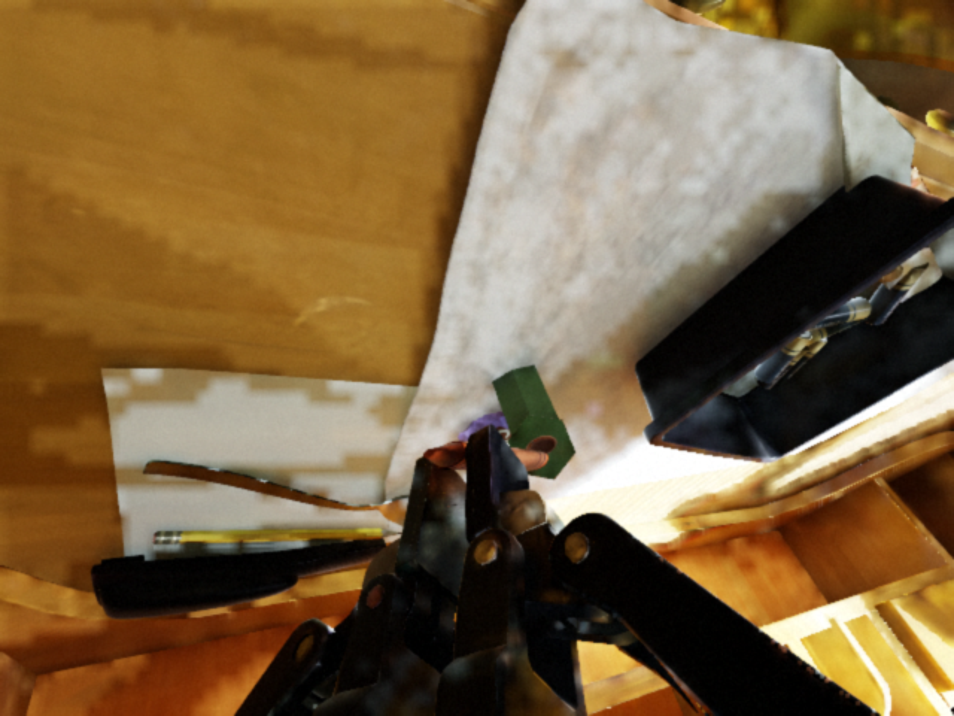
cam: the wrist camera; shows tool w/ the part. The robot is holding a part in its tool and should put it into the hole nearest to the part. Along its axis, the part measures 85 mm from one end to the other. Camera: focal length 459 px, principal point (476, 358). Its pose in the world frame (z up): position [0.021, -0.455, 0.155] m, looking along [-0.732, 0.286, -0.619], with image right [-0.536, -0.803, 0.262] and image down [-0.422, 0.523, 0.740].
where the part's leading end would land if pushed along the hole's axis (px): (537, 461)

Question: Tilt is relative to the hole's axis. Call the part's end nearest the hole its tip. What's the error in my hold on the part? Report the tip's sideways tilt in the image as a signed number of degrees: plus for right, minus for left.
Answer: 16°

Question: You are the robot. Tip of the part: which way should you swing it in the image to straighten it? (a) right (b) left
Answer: b

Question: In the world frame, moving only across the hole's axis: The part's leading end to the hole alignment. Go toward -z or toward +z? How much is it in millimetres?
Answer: -z, 5 mm

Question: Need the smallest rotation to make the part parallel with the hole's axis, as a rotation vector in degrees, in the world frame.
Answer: [3, -8, -13]

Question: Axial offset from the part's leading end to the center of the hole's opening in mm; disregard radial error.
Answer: Hard to tell when looking along the axis: about 0 to 18 mm. A side view would settle it.

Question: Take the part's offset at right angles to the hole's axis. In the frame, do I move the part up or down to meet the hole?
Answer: up
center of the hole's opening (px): (541, 446)
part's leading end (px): (535, 461)

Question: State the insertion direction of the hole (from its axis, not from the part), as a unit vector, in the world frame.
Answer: [-0.89, 0.25, -0.38]

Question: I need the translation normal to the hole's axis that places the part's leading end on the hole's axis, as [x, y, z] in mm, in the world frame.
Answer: [0.8, -4.6, -4.8]
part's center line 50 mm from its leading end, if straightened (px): (527, 460)
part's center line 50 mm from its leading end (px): (485, 457)

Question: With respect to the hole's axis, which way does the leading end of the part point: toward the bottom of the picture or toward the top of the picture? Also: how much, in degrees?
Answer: down, 1 deg

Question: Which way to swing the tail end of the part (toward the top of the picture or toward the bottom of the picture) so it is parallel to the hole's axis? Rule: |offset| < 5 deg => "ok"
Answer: ok
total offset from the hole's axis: 7 mm
